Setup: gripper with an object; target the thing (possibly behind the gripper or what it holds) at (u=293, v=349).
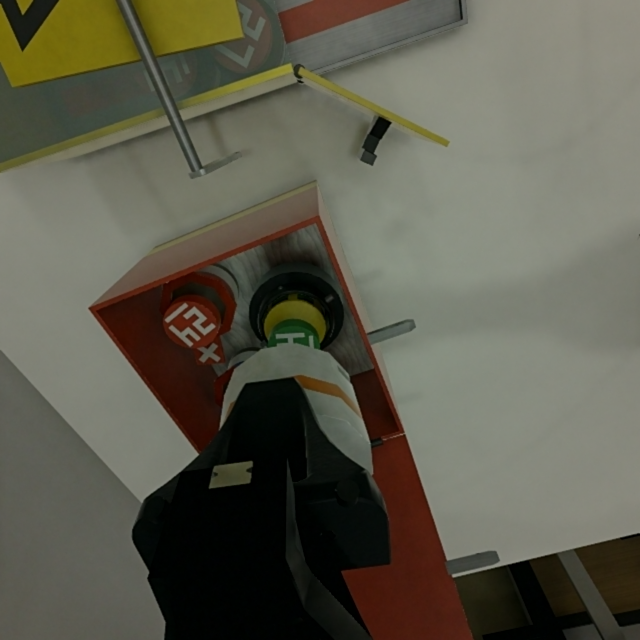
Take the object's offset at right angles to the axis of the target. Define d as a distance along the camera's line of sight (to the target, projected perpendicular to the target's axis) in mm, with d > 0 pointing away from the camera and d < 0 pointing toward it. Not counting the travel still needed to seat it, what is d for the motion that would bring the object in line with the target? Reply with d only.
4.1
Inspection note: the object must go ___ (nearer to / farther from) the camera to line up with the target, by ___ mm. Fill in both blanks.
Farther from, 4.1 mm
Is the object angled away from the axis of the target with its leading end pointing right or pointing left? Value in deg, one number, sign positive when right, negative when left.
-6
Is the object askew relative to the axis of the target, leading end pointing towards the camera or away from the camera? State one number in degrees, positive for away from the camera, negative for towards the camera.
1
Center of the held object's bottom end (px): (289, 397)
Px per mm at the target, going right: 1.6
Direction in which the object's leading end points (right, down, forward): [-0.12, -0.46, 0.88]
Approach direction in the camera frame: [-0.02, -0.47, 0.88]
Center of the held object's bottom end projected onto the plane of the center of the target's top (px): (293, 343)
